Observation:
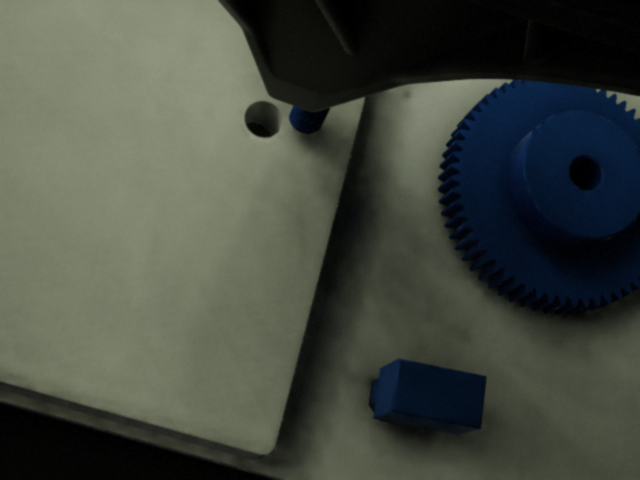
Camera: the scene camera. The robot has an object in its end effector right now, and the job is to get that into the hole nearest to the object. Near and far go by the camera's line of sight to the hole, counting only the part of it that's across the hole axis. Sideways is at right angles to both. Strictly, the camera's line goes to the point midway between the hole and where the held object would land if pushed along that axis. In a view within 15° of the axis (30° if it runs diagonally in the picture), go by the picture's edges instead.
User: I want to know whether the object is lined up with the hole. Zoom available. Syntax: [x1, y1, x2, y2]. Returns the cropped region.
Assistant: [200, 20, 390, 210]
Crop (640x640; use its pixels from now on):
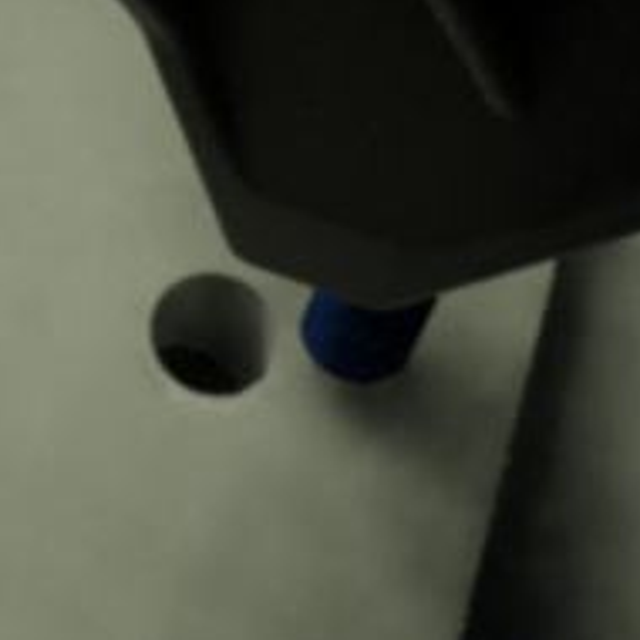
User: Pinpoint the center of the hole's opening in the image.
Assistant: (215, 334)
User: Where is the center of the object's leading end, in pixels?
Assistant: (356, 334)
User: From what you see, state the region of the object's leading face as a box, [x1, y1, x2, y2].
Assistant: [300, 283, 412, 385]
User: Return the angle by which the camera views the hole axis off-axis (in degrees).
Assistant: 24
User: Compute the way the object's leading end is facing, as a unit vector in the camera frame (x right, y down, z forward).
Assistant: [-0.24, 0.38, 0.90]
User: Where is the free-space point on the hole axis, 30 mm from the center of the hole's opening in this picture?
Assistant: (301, 157)
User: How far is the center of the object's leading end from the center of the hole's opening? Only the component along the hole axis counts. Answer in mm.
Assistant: 2.7 mm
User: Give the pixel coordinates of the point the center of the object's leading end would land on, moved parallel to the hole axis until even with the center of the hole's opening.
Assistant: (348, 348)
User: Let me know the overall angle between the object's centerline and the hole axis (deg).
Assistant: 7
